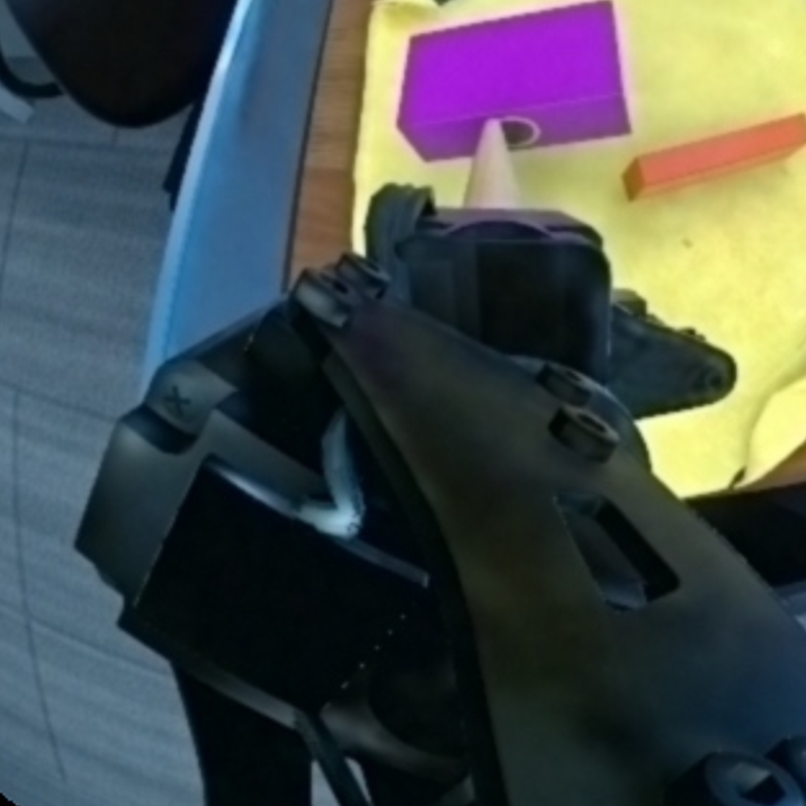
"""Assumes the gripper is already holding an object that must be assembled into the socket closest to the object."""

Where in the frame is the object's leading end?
(492, 119)

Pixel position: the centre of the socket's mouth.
(512, 132)

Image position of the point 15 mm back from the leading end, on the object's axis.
(491, 162)

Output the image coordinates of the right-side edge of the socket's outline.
(534, 133)

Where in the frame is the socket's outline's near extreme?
(513, 120)

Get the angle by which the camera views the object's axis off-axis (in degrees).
65.2°

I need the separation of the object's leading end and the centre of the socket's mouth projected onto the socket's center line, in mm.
0 mm

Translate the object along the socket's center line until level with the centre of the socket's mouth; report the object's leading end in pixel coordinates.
(492, 118)

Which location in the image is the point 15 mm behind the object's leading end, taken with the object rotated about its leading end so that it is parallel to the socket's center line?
(491, 159)

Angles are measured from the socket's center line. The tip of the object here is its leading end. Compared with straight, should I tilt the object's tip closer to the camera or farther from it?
Farther from the camera.

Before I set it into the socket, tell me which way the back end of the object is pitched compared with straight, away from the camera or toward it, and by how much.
Away from the camera by 9.0°

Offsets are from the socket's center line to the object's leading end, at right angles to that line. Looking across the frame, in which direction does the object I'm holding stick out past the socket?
To the left.

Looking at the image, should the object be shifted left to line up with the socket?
No

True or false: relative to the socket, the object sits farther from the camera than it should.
False

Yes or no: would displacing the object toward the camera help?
No

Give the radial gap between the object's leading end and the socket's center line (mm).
10 mm
